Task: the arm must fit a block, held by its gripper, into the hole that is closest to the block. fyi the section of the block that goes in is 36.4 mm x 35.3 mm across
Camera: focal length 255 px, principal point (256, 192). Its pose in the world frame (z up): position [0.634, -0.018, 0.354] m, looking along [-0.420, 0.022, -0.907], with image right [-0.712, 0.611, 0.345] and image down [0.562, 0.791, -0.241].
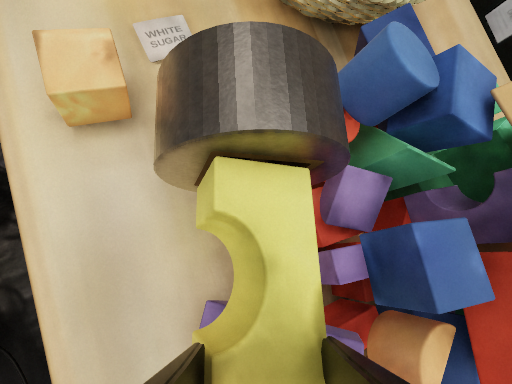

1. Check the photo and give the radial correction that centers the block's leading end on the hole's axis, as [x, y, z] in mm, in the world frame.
[-3.1, 2.3, -5.2]
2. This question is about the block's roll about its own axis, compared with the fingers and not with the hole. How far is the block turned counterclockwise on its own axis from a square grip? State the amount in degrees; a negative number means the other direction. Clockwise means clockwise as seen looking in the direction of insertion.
-22
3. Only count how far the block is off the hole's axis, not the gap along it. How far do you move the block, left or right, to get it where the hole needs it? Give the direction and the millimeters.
2 mm right
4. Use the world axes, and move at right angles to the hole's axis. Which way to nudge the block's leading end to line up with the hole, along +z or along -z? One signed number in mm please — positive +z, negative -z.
-5
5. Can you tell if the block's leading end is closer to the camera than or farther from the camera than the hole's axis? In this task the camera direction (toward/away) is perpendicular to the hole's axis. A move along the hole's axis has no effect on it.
closer
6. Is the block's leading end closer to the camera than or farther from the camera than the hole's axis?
closer
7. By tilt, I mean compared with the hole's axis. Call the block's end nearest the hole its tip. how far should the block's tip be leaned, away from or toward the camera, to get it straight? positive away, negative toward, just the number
-4°
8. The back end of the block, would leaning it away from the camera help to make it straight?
Yes
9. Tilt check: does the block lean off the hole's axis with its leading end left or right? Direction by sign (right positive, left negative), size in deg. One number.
1
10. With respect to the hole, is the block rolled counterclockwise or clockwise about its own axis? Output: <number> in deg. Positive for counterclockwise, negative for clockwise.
-1
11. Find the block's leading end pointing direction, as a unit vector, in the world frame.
[-0.64, -0.77, -0.06]
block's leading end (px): (248, 178)
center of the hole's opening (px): (252, 174)
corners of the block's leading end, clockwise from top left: (214, 154), (310, 167), (270, 193), (196, 187)
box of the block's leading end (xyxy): [196, 154, 310, 193]
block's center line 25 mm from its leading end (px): (250, 239)
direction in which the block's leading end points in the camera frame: [-0.04, -0.95, 0.30]
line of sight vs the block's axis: 69°
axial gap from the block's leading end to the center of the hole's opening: 3 mm
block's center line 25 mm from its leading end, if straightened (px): (252, 240)
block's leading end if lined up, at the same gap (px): (253, 182)
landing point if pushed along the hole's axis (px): (248, 170)
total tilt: 4°
